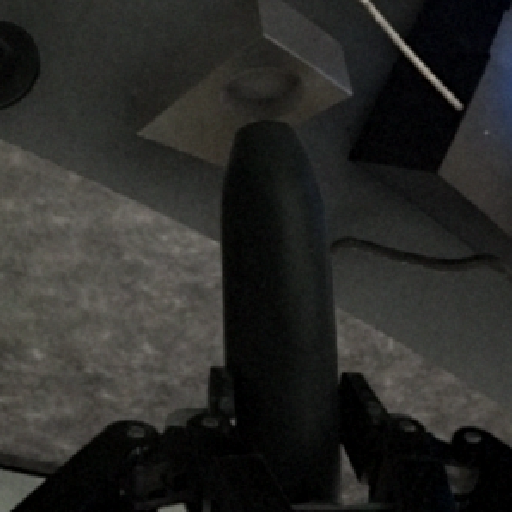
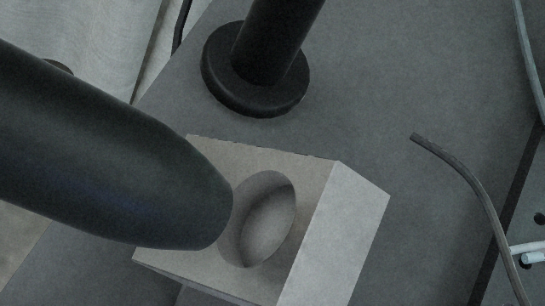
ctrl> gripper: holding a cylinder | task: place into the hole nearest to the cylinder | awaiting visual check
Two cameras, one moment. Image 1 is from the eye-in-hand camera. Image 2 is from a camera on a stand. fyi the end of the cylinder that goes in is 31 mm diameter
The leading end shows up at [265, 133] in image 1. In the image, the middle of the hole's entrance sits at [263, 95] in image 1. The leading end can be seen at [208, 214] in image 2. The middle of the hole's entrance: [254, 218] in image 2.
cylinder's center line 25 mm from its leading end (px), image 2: [146, 186]
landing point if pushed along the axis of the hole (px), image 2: [237, 229]
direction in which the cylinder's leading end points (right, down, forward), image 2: [0.70, 0.37, 0.61]
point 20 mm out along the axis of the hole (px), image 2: [211, 194]
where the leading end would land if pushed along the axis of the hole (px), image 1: [262, 106]
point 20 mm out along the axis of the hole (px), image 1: [268, 137]
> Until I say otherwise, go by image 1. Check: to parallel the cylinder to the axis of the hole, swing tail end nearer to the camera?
yes
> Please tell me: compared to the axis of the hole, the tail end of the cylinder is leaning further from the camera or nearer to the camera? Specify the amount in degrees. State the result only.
further, 4.2°
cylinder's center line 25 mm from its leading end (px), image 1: [270, 192]
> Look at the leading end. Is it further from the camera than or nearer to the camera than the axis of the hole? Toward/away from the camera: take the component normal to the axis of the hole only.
further
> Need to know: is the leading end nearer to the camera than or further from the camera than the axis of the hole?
further
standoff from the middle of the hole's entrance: 1.33 cm
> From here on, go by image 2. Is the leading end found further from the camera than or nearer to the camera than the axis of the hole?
further
